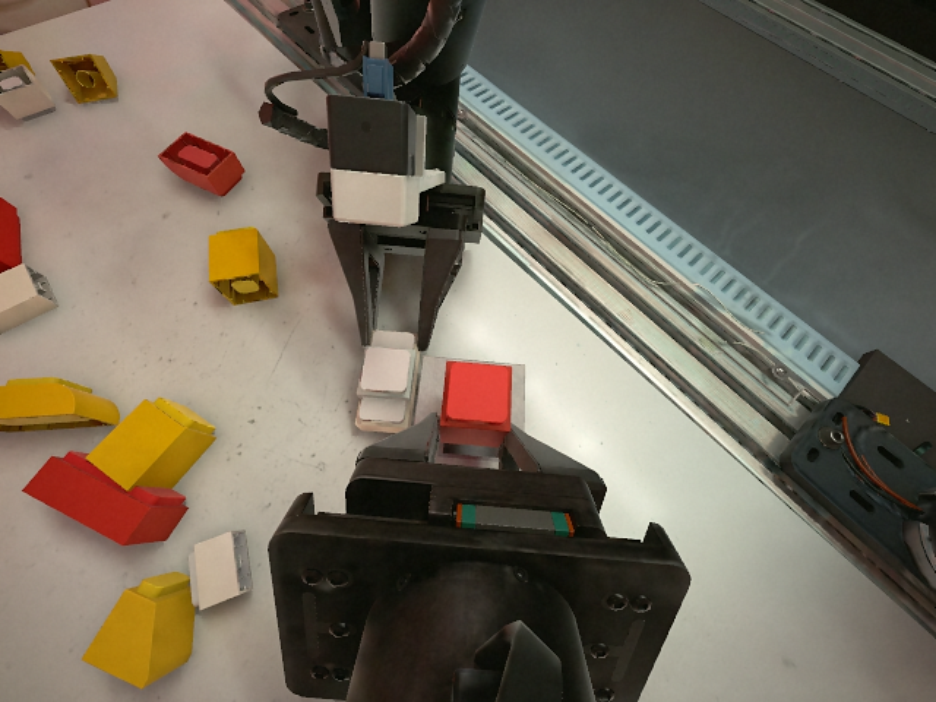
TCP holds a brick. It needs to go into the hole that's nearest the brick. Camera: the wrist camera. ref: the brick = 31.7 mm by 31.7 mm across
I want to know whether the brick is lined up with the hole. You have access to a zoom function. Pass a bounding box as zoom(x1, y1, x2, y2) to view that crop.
zoom(410, 340, 560, 490)
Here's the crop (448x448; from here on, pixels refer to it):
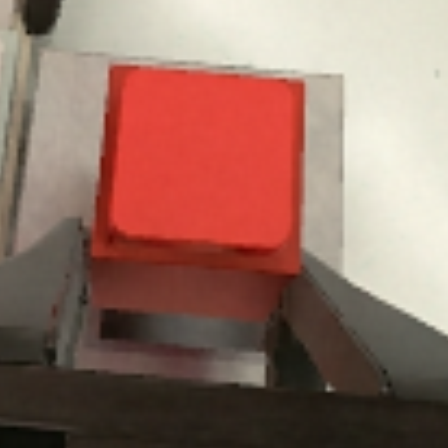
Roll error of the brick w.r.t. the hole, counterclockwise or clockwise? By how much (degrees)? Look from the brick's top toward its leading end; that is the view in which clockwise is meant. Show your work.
Across its leading end, its midline runs from (100, 221) to (269, 236)
Matched to the hole, that would run from (100, 221) to (269, 236)
So it's rolled about 0°
=> 0°
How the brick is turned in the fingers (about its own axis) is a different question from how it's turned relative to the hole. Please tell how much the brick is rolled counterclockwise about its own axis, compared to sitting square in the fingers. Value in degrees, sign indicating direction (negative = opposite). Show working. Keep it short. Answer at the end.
Across its leading end, its midline runs from (100, 221) to (269, 236)
Square in the fingers, that would run from (100, 221) to (269, 236)
So it's rolled about 0°
=> 0
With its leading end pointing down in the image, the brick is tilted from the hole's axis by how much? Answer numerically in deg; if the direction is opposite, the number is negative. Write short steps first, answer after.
Leading end at (185, 229)
30 mm back along its center line: (198, 180)
If it were straight, that would be at (196, 187)
The difference has a component of 6.5 px up in the image
At about 6.03 px/mm, that's 6.5 / 6.03 = 1.1 mm
Its top leans asin(1.1 / 30) = 2° that way, so its leading end points down in the image
=> 2
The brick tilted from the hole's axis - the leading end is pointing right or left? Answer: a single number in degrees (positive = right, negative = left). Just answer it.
0
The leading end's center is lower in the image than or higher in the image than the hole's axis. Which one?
Higher
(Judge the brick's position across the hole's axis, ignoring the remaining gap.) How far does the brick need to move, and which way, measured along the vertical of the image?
3.1 mm toward the bottom
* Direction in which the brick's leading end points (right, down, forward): [-0.06, 0.42, 0.91]
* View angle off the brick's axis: 15°
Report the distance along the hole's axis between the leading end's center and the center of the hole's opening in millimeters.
Unclear when looking along the axis: roughly 0 to 23 mm. A look from the side would help.
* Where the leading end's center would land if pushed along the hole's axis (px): (180, 244)
